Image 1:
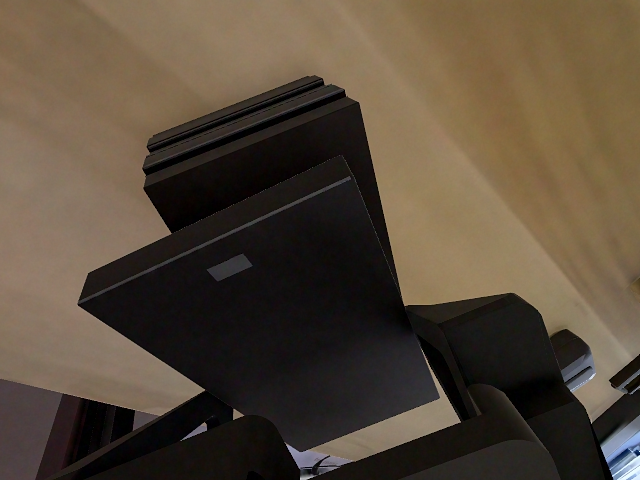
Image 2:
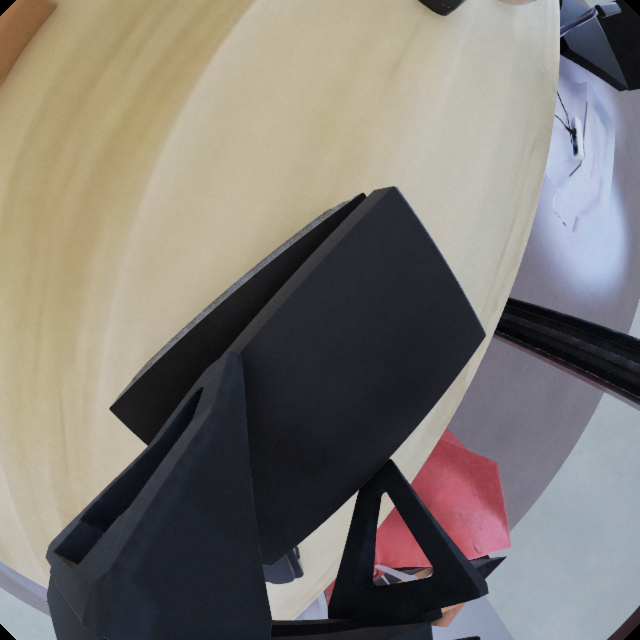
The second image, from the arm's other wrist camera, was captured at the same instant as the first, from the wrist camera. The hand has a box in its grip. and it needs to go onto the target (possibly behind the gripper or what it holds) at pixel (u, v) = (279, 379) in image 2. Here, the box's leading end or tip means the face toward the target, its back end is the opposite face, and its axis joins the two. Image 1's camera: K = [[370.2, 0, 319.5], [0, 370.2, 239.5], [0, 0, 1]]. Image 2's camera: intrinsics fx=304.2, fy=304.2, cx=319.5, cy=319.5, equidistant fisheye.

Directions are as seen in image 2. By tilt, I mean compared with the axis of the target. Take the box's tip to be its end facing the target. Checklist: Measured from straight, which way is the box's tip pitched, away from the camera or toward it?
The tip is pitched 3° toward the camera.
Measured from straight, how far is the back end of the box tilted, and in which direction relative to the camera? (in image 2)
3°, away from the camera
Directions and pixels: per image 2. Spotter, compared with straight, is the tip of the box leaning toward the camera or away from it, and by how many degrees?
Toward the camera, 3°
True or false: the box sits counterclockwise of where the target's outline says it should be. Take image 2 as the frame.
True.
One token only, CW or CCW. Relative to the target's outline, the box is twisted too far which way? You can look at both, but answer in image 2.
CCW
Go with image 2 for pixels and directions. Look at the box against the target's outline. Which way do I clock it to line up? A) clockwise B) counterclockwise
A
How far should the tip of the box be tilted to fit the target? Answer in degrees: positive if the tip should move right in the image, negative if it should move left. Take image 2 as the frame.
+11°
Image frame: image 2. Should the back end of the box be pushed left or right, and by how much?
Left, 11°
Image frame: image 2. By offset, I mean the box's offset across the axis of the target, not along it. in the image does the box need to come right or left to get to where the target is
left
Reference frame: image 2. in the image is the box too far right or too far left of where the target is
too far right
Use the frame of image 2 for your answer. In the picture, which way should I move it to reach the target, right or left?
left
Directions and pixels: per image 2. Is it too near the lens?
No
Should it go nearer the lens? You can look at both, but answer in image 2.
Yes
